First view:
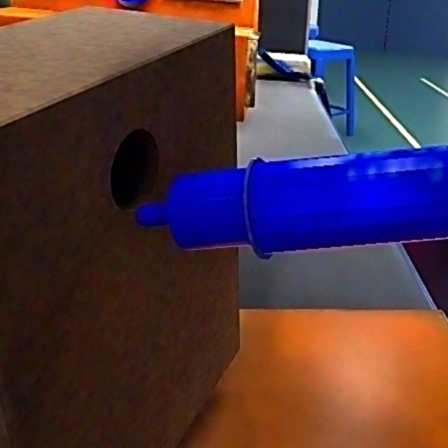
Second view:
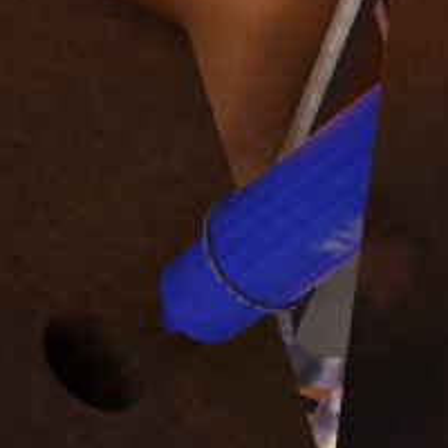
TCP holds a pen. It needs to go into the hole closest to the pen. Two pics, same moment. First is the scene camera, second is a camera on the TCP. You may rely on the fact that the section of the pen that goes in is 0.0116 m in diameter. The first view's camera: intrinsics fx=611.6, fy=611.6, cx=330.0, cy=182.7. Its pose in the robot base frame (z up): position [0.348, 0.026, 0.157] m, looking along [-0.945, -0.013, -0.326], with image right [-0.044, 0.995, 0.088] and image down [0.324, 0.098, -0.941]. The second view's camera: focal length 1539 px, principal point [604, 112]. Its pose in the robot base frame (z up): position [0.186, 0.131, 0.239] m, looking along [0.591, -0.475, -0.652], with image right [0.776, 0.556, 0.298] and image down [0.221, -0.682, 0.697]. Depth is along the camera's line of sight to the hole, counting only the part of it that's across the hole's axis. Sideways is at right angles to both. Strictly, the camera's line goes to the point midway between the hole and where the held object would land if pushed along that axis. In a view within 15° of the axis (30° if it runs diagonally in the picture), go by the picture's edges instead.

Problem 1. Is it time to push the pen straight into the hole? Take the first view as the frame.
Not yet. Swing the pen's back end 16° down in the image, pivoting on its leading end. Move the pen 7 mm up in the image and 5 mm away from the camera. Then guide it straight in.
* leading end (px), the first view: [136, 216]
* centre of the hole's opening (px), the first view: [136, 170]
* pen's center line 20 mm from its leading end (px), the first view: [258, 205]
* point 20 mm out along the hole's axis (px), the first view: [246, 191]
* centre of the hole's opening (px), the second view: [95, 360]
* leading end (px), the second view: [168, 324]
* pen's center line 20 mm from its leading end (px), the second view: [260, 255]
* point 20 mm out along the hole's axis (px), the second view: [204, 262]
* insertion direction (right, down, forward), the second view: [-0.72, 0.61, 0.32]
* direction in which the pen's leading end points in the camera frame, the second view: [-0.69, 0.47, 0.55]
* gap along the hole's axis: 5 mm
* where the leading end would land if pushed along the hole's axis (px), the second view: [143, 346]
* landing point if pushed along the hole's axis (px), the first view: [110, 211]
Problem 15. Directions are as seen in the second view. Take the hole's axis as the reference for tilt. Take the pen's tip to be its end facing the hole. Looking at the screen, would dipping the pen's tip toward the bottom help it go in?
Yes
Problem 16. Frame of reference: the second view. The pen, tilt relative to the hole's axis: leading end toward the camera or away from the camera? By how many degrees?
away, 15°
